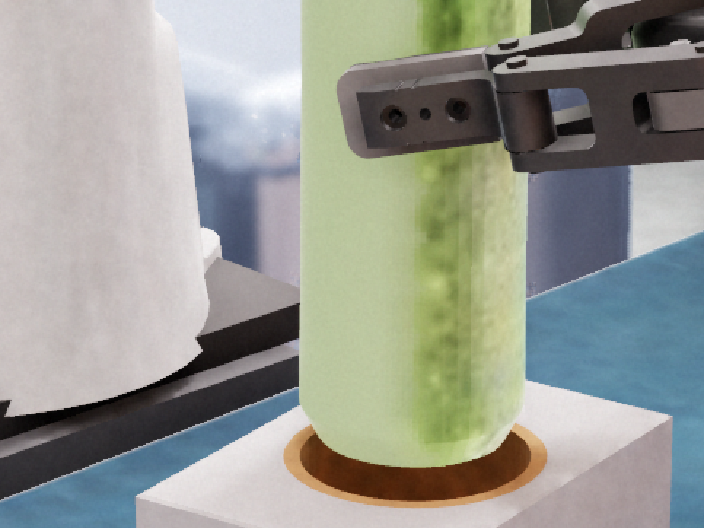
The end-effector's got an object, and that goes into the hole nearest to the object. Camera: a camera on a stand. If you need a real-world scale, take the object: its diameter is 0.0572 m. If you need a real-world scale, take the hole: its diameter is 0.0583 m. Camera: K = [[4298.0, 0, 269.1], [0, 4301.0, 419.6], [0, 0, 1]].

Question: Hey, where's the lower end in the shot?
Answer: (411, 432)
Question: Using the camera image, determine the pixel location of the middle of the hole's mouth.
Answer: (415, 454)
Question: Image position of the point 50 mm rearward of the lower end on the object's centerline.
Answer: (414, 247)
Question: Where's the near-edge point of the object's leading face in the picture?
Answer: (411, 470)
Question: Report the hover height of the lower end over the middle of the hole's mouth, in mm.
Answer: 2.6 mm
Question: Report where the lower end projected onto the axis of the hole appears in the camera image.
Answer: (415, 445)
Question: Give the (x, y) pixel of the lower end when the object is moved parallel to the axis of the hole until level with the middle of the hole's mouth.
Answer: (411, 441)
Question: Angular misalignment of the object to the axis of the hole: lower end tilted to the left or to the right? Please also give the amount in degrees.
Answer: left, 0.7°
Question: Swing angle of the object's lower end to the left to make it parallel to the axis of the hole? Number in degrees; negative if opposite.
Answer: -0.7
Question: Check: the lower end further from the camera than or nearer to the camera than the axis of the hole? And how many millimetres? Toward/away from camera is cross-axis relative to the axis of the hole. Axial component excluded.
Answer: further, 8.5 mm
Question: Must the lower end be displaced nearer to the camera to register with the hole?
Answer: yes
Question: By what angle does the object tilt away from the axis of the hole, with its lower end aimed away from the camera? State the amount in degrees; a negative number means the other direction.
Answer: -0.1
